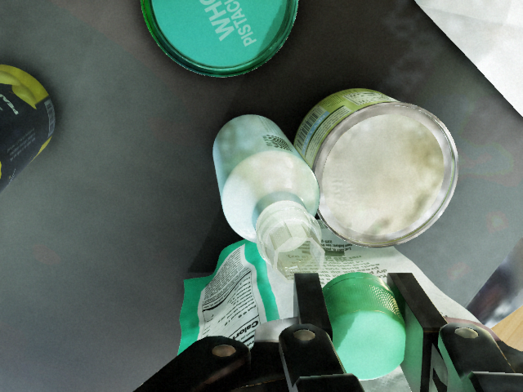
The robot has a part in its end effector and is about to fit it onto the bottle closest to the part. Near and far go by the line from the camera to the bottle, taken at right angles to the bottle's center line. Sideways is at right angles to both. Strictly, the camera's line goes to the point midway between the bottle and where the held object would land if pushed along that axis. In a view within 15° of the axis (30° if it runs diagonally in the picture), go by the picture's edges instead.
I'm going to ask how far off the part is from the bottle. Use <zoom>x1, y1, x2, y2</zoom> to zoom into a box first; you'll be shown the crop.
<zoom>210, 190, 410, 390</zoom>
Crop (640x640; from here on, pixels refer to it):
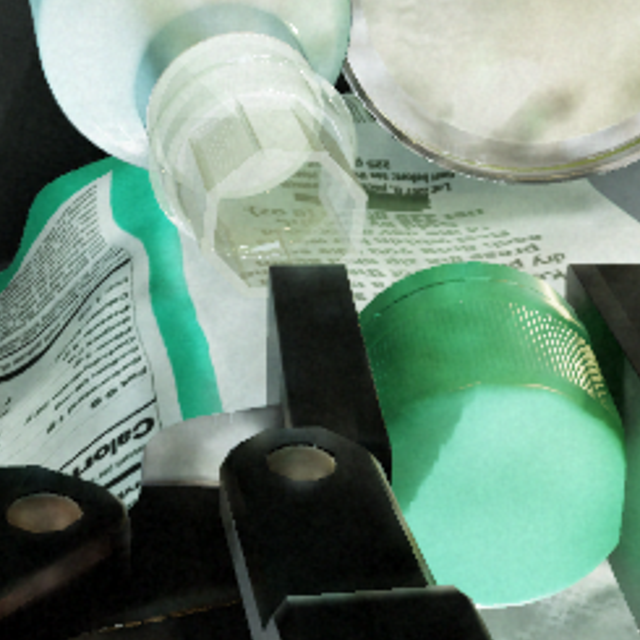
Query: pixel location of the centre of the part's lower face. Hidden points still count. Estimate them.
[463, 371]
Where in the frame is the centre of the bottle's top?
[284, 225]
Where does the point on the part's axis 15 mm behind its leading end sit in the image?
[489, 466]
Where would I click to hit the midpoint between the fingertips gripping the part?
[456, 358]
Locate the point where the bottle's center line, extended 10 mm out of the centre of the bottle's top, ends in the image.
[302, 266]
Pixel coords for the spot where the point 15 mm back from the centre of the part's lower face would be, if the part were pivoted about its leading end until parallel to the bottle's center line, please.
[513, 460]
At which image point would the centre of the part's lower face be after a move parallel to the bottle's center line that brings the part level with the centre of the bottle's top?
[372, 209]
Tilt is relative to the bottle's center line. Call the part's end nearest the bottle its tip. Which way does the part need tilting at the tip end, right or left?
Left
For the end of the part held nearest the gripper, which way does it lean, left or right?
left
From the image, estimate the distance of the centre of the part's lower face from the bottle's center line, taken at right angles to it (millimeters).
10 mm
